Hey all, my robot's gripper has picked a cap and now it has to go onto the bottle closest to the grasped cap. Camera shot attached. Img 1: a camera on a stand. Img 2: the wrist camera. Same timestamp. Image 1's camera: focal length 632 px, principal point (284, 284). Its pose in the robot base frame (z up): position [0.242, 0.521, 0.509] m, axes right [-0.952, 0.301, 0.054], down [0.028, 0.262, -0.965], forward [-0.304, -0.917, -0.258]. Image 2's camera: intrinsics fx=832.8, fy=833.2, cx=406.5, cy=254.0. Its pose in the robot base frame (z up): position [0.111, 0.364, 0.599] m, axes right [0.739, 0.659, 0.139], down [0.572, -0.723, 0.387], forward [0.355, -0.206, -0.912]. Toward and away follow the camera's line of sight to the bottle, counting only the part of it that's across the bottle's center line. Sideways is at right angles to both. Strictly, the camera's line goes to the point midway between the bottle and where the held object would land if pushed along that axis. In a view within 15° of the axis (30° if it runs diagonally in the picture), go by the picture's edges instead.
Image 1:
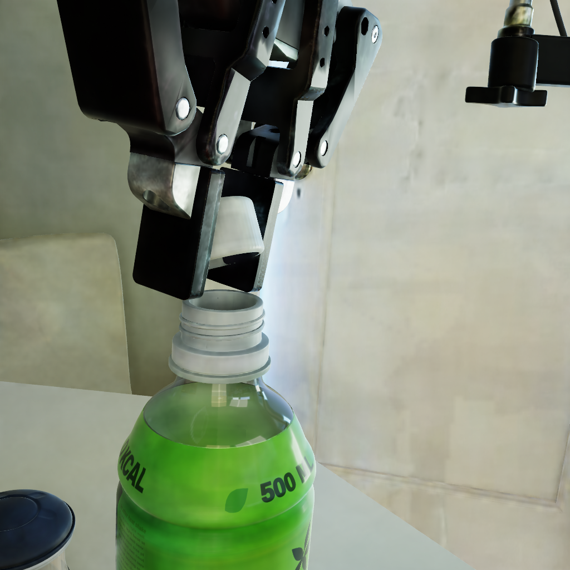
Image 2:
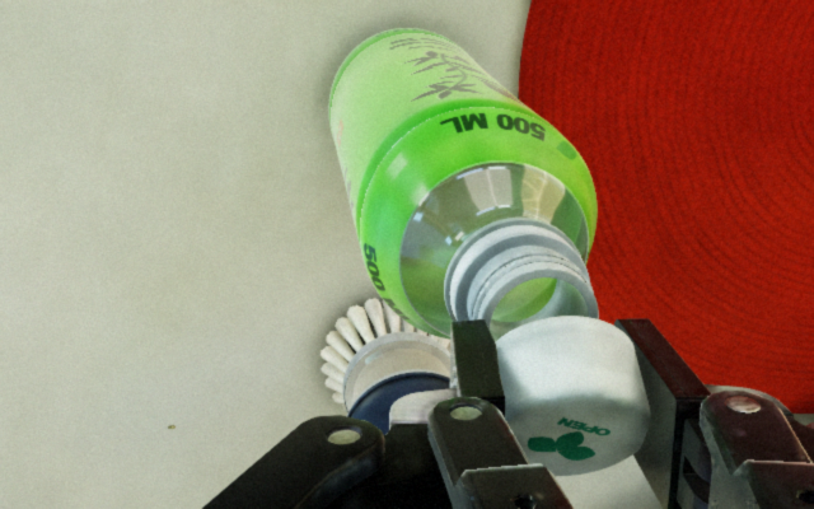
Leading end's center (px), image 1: (218, 262)
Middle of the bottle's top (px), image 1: (223, 299)
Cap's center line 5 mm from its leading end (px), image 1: (214, 247)
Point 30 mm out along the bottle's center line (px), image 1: (225, 203)
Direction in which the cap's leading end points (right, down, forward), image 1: [0.24, 0.97, -0.04]
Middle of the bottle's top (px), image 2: (539, 324)
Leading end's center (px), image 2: (557, 361)
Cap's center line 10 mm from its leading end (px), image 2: (565, 405)
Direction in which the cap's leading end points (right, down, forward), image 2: [-0.02, -0.72, 0.69]
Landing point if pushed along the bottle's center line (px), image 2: (540, 333)
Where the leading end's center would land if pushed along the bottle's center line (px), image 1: (217, 298)

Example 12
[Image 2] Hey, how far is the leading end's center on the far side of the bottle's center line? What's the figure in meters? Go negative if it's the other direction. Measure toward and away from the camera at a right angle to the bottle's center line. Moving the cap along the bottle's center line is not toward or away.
0.0019

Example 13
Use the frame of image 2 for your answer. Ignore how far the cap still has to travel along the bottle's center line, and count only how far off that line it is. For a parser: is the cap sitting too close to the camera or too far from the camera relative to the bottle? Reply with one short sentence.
It is too far from the camera.

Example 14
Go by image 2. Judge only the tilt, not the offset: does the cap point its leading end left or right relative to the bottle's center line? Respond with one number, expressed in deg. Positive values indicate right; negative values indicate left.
17

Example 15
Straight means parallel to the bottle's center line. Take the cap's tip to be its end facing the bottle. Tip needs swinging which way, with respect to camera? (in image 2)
Away from the camera.

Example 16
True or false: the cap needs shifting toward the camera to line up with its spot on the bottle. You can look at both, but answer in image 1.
True

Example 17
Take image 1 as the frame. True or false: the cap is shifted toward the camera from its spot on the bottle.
False

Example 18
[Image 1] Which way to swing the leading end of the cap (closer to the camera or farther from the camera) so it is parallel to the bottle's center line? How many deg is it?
19° farther

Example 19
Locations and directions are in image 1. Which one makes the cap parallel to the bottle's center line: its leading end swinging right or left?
Left
